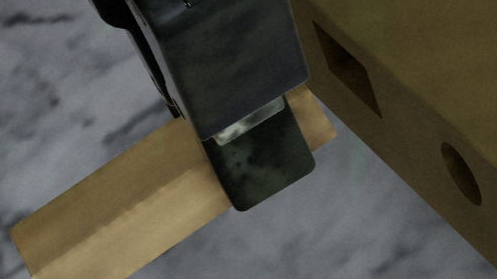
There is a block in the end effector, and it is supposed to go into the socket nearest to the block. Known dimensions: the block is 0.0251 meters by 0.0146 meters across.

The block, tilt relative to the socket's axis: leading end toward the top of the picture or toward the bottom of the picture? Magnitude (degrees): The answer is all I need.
up, 4°
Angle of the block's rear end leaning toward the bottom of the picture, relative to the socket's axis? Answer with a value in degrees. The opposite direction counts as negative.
4
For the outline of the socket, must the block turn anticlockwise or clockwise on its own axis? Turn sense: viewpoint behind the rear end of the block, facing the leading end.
clockwise
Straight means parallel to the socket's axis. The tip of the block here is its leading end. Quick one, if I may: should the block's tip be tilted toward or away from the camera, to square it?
Away
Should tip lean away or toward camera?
away
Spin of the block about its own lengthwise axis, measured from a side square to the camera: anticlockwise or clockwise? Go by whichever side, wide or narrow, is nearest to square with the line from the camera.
clockwise
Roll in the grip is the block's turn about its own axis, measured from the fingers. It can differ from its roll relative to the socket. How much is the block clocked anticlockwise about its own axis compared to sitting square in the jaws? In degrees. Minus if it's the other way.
11
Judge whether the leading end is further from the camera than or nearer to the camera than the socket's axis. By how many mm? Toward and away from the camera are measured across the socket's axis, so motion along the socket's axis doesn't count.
further, 4.2 mm
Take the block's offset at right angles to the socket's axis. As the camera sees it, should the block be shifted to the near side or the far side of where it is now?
the near side
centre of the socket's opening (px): (346, 69)
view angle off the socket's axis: 76°
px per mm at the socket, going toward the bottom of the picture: 4.3
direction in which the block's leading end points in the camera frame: [0.83, -0.56, 0.02]
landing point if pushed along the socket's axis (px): (342, 70)
